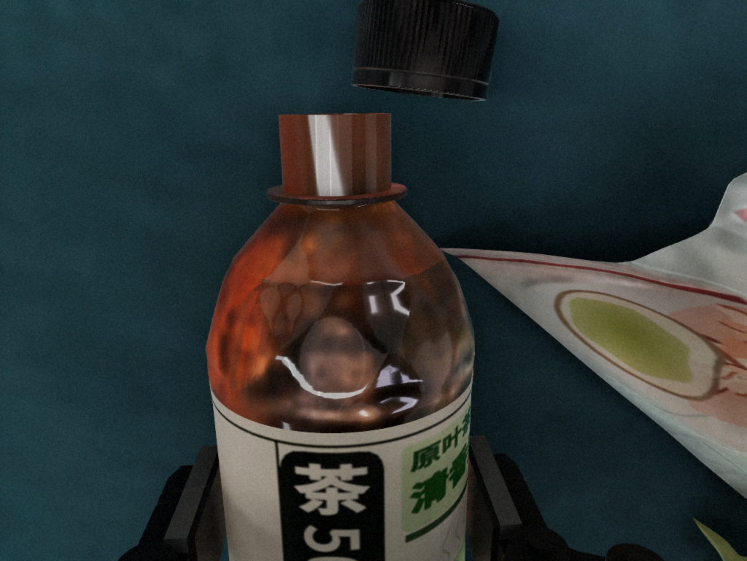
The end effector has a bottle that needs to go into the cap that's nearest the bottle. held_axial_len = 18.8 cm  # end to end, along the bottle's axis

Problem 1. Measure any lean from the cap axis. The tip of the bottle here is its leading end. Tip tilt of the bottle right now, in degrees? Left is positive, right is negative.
+7°
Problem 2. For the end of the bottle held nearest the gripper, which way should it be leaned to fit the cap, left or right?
left
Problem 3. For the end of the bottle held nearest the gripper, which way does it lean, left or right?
right
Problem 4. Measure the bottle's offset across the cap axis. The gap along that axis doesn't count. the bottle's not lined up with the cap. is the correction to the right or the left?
to the right
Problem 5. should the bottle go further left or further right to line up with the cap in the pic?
further right
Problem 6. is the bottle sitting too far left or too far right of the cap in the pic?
too far left
